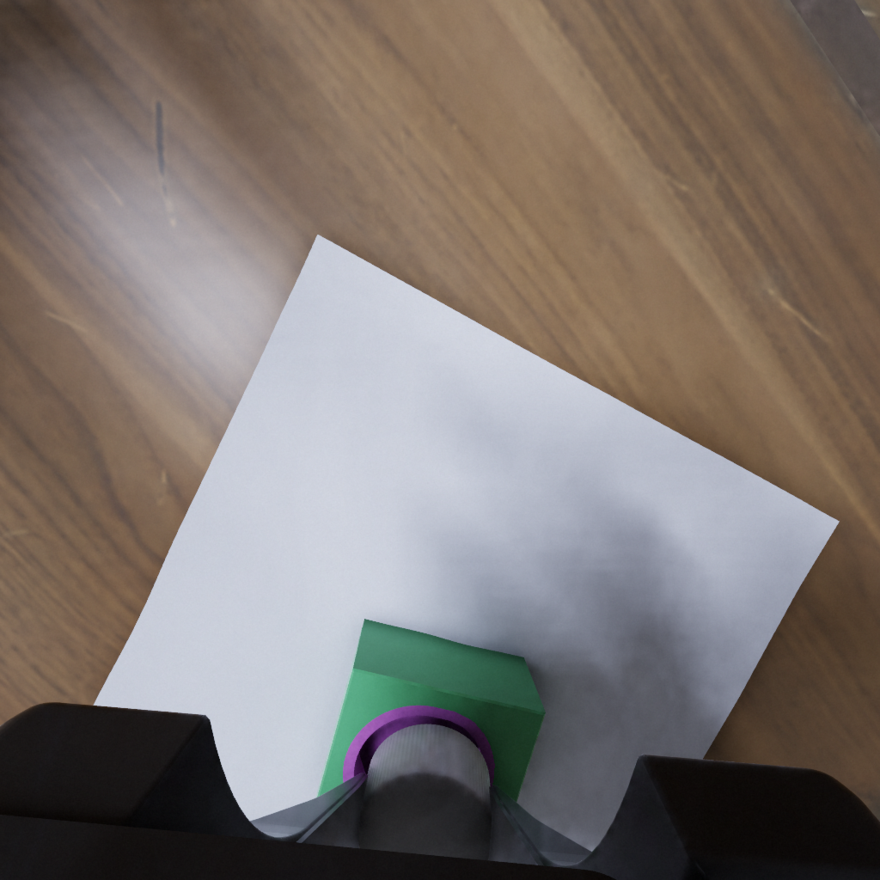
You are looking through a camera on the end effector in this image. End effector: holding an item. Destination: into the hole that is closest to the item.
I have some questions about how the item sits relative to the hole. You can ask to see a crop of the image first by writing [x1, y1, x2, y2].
[290, 570, 600, 880]
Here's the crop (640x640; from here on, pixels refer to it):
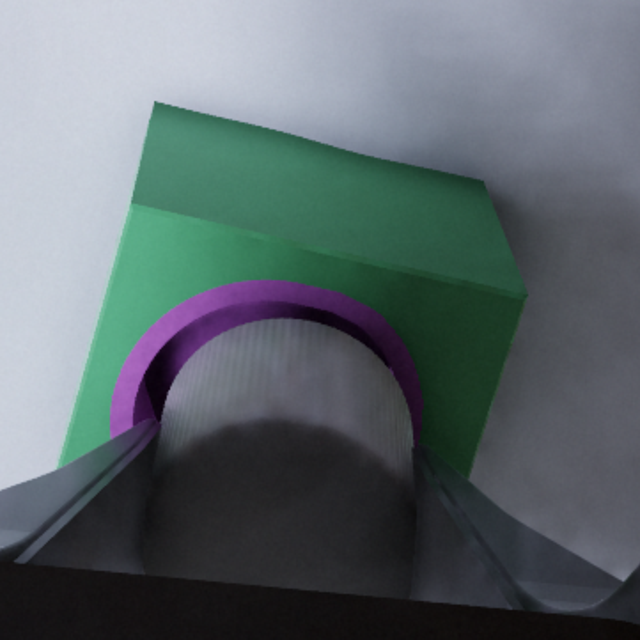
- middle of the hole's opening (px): (267, 422)
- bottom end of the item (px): (292, 433)
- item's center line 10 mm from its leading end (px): (288, 496)
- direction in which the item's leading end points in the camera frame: [0.03, -0.11, 0.99]
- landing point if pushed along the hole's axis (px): (291, 424)
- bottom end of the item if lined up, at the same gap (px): (267, 432)
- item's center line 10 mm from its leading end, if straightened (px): (294, 496)

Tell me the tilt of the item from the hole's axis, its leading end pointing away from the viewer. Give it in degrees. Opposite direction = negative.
0

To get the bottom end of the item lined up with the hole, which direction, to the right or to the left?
left

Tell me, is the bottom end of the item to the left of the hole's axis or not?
no

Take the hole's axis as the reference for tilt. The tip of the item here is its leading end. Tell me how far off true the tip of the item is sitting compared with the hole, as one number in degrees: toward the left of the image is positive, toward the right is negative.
-5°
